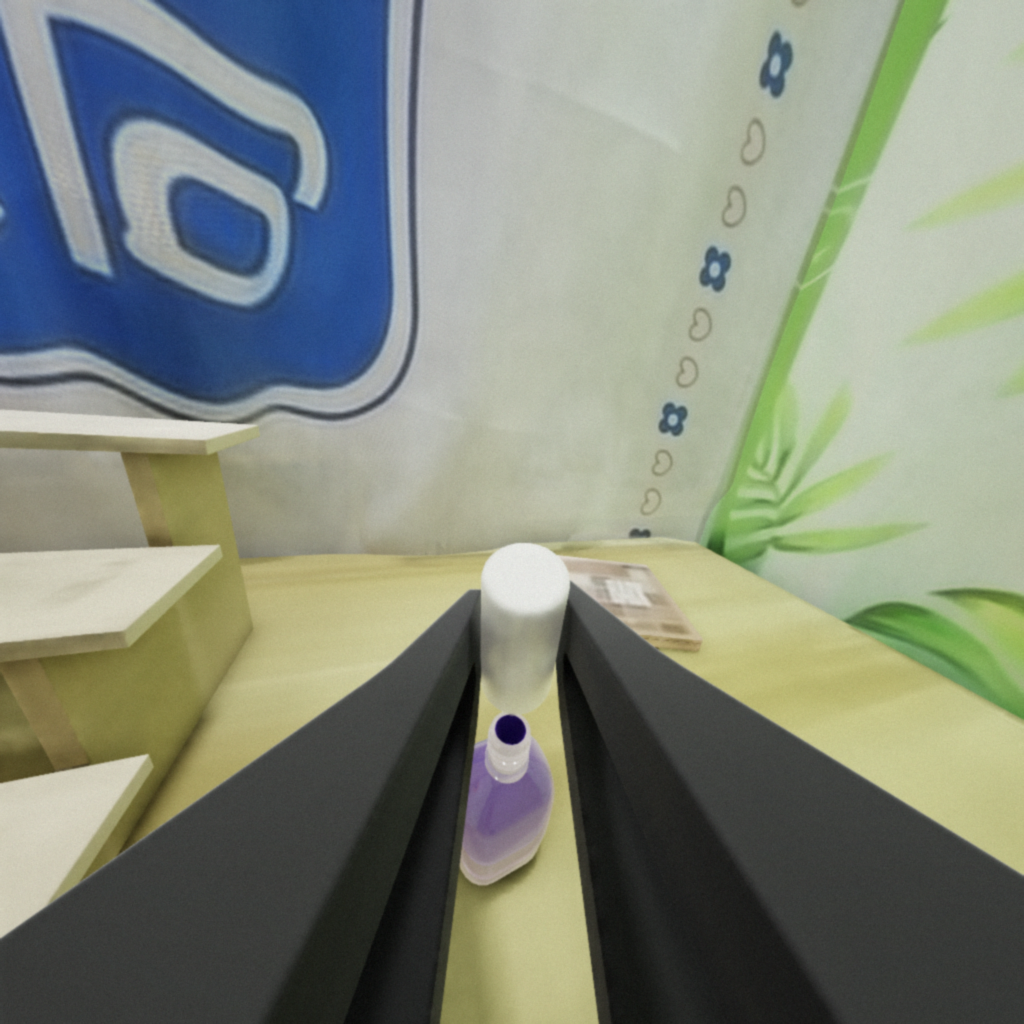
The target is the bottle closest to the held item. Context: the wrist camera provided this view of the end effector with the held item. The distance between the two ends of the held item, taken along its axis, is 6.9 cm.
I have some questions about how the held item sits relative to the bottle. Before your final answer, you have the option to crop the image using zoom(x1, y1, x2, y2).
zoom(430, 630, 590, 790)
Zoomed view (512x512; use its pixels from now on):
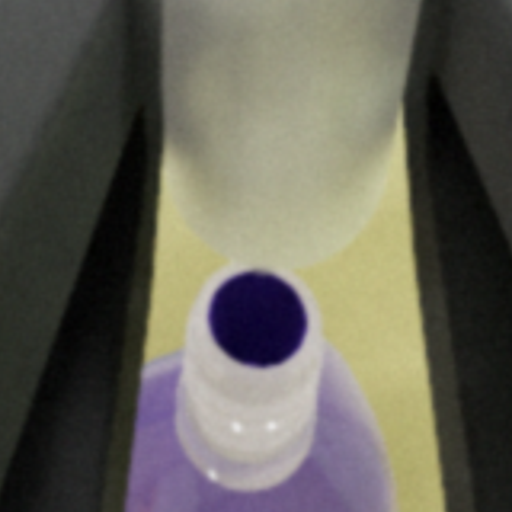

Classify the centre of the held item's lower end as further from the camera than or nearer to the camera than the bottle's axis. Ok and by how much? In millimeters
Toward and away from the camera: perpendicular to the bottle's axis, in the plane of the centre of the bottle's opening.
Further, 3.2 mm

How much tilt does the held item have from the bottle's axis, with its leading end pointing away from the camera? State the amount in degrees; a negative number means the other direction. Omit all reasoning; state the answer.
+23.7

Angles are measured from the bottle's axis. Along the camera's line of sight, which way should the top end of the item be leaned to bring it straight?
Away from the camera
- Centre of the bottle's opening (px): [257, 316]
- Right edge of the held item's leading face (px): [285, 260]
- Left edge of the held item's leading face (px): [243, 252]
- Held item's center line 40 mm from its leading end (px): [282, 72]
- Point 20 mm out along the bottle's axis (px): [280, 150]
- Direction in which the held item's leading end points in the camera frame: [-0.03, 0.73, 0.68]
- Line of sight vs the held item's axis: 15.5 degrees
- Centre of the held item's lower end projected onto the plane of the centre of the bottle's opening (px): [260, 284]
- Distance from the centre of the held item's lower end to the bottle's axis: 3.2 mm
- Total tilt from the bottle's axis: 23.7 degrees
